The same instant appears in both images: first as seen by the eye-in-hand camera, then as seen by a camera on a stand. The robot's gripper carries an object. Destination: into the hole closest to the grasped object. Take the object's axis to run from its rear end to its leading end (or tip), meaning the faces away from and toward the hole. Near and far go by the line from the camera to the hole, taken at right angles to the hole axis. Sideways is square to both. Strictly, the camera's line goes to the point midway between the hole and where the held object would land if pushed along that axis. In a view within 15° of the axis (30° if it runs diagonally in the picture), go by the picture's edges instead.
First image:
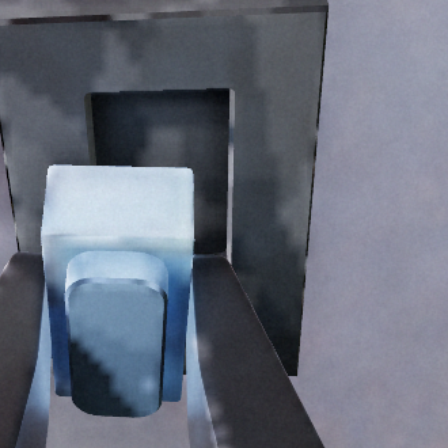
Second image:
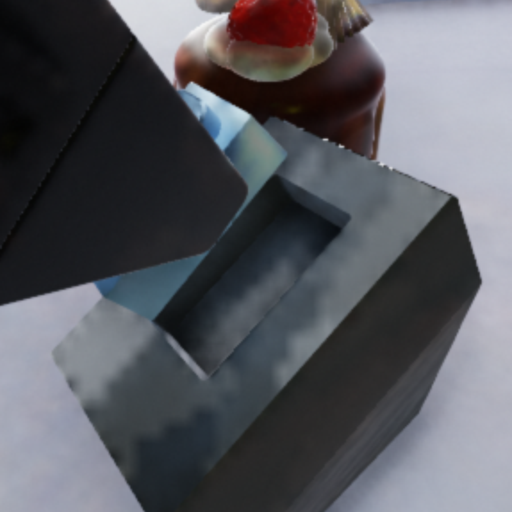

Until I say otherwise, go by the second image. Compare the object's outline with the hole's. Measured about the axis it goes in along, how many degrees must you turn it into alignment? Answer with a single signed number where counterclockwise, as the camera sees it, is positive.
+3 degrees

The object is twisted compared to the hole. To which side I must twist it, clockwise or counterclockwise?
Counterclockwise

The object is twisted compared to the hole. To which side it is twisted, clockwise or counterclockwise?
Clockwise

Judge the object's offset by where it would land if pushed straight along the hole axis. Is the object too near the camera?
No

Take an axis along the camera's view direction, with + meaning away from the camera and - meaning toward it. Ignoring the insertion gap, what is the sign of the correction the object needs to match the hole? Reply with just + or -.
-

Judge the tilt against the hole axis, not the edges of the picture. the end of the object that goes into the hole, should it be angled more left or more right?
left

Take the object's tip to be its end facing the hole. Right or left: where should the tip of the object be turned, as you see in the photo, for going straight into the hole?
left
